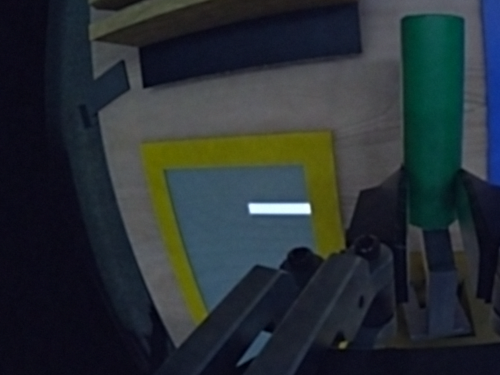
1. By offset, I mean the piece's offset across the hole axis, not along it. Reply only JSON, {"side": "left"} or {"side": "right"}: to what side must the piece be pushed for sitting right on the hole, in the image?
{"side": "right"}
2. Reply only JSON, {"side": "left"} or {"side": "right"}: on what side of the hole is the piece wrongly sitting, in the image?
{"side": "left"}
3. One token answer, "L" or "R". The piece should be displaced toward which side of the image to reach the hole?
R
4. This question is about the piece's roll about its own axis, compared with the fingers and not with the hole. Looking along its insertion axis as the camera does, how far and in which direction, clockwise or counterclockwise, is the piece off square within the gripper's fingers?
It's 10° counterclockwise off square in the fingers.
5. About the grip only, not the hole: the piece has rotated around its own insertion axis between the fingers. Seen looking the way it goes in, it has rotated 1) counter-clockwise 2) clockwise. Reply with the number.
1
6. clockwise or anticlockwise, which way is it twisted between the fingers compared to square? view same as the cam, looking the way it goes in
anticlockwise
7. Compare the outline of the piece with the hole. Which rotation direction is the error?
Counterclockwise
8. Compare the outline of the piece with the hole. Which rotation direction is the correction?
Clockwise
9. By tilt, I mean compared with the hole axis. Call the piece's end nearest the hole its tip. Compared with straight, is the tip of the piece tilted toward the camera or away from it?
The tip is tilted 2° away from the camera.
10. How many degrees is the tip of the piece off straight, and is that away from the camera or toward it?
2°, away from the camera
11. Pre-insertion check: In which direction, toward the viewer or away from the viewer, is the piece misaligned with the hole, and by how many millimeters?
Toward the viewer, 2.5 mm
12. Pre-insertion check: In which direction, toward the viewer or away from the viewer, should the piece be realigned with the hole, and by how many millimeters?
Away from the viewer, 2.5 mm
